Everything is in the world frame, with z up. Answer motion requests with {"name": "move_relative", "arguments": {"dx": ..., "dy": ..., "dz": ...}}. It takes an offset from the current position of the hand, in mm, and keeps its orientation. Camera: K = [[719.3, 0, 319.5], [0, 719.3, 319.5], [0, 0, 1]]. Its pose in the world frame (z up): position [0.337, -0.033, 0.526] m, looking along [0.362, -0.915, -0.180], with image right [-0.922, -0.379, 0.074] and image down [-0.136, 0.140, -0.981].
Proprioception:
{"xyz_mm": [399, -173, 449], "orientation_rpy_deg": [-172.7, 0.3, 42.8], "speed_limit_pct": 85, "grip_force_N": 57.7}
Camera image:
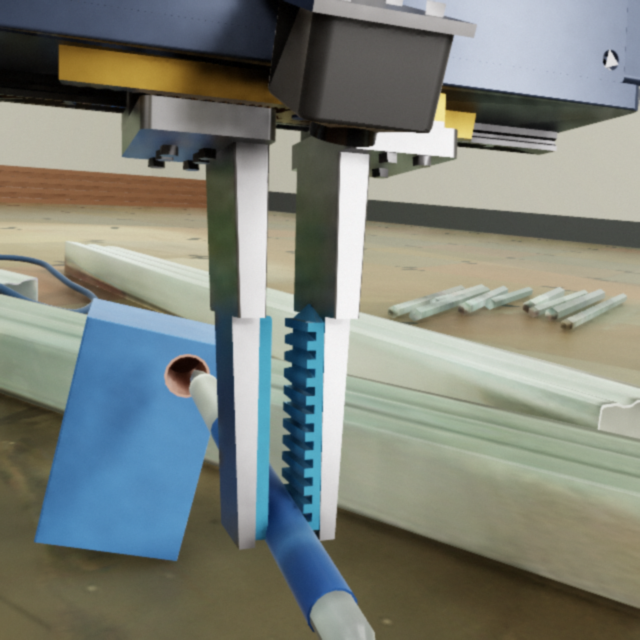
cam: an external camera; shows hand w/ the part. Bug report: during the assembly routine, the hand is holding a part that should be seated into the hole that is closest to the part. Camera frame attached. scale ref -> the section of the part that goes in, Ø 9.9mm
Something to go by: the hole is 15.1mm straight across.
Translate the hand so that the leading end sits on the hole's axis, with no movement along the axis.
{"name": "move_relative", "arguments": {"dx": 1, "dy": 1, "dz": -7}}
